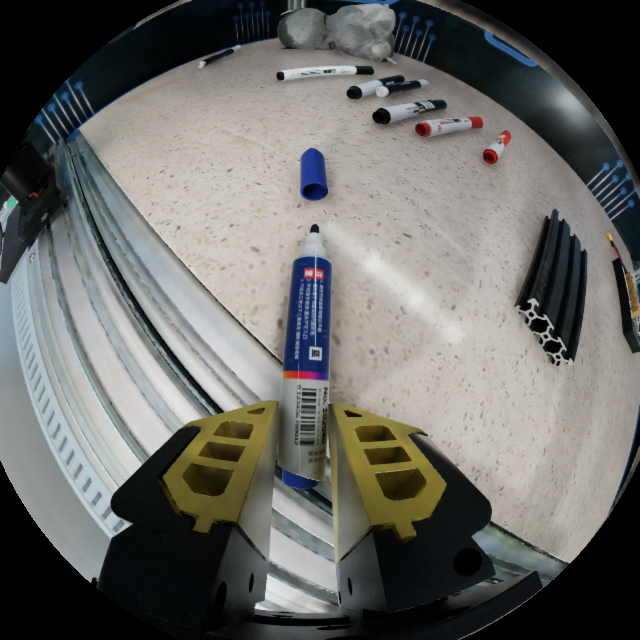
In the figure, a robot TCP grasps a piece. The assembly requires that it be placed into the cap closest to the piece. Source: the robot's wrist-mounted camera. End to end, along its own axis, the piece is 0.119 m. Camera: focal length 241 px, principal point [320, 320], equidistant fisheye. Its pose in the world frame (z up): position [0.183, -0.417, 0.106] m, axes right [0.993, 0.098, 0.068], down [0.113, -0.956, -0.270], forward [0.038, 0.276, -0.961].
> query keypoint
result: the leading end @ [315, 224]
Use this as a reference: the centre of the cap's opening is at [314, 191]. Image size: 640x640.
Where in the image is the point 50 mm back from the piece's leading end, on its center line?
[308, 319]

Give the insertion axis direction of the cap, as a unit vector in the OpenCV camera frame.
[-0.05, -0.96, 0.27]

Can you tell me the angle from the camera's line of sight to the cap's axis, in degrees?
44 degrees

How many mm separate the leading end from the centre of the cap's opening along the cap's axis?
22.7 mm

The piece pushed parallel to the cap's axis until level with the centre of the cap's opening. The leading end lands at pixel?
[313, 194]

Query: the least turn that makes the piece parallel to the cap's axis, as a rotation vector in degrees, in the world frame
[0, 0, 6]

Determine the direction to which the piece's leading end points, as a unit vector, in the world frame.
[-0.05, 1.00, 0.00]

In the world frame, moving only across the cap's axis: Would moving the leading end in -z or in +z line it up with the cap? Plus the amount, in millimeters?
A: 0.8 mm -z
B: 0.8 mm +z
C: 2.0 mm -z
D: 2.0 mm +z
D

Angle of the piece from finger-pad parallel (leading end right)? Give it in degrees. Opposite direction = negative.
1

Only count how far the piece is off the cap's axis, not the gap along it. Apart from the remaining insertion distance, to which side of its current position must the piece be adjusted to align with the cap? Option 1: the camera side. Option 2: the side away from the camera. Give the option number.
1

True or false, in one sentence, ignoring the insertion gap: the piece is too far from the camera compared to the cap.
True, it is too far from the camera.
